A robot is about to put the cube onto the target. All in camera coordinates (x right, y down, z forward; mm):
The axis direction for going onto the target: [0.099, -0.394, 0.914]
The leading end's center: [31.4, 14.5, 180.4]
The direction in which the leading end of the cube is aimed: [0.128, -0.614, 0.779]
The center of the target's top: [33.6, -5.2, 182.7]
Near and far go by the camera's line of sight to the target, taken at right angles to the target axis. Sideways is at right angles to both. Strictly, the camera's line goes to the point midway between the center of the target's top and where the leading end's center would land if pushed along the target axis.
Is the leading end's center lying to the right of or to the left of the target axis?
left

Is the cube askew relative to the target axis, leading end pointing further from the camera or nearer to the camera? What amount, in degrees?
nearer, 14 degrees

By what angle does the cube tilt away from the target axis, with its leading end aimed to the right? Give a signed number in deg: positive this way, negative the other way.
5

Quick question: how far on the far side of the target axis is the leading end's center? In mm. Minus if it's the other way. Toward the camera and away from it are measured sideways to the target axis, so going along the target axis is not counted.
16.5
